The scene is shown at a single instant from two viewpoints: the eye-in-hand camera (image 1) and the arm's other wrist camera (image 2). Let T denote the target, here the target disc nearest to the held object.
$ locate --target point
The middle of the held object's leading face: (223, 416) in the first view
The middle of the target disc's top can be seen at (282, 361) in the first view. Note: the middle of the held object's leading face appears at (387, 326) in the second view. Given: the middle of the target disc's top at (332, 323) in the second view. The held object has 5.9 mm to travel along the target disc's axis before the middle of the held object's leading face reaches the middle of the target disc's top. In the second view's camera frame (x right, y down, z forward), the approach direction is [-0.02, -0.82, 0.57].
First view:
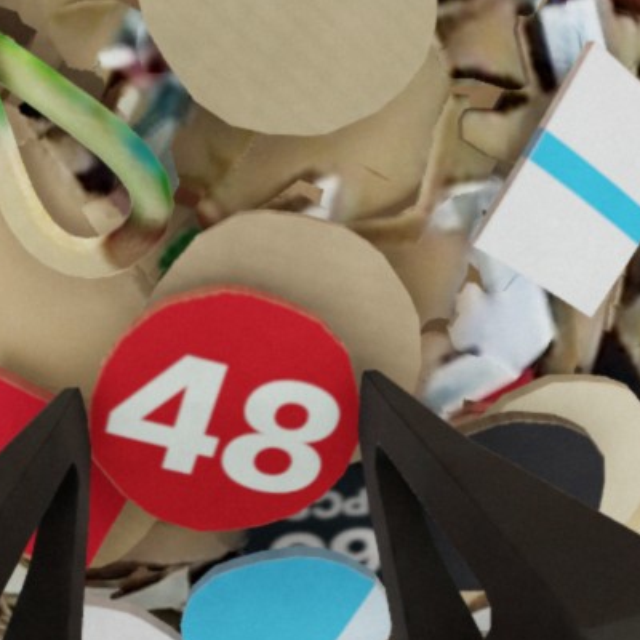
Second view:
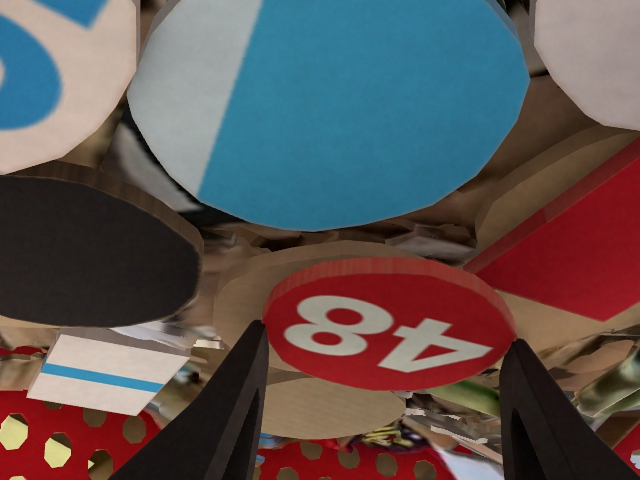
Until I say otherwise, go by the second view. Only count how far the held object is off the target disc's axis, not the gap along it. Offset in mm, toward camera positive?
9 mm

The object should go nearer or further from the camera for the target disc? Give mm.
Further, 9 mm.

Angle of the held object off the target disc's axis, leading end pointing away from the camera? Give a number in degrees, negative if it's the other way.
1.2

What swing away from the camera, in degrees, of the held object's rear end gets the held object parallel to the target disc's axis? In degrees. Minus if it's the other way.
1.2
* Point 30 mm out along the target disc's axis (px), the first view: (285, 443)
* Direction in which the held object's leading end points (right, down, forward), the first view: [-0.05, -0.42, 0.91]
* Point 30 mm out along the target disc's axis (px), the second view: (336, 446)
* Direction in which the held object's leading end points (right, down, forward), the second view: [0.08, -0.81, 0.58]
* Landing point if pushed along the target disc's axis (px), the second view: (385, 303)
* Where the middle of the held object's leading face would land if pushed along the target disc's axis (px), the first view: (224, 402)

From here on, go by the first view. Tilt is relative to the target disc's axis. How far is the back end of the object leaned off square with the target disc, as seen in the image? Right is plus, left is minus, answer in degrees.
5.9°

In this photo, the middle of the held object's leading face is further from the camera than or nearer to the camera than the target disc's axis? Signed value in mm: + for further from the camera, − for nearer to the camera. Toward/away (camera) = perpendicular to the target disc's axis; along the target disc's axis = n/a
10

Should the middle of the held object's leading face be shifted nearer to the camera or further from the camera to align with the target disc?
Nearer
